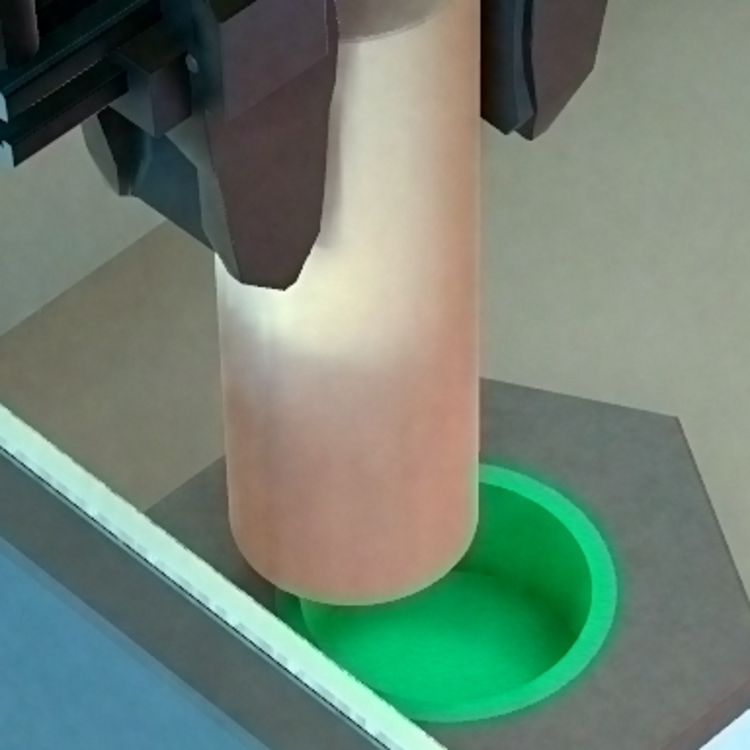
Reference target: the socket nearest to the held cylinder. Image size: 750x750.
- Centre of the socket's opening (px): [445, 588]
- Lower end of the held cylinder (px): [353, 510]
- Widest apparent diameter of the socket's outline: 293 px
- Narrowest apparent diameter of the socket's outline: 223 px
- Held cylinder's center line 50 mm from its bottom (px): [345, 209]
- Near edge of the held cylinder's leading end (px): [354, 606]
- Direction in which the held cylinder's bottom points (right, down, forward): [0.00, 0.62, 0.78]
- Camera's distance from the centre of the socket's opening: 60.6 cm
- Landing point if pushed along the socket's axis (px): [355, 584]
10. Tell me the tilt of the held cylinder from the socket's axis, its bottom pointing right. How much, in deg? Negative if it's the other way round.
0
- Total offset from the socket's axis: 11 mm
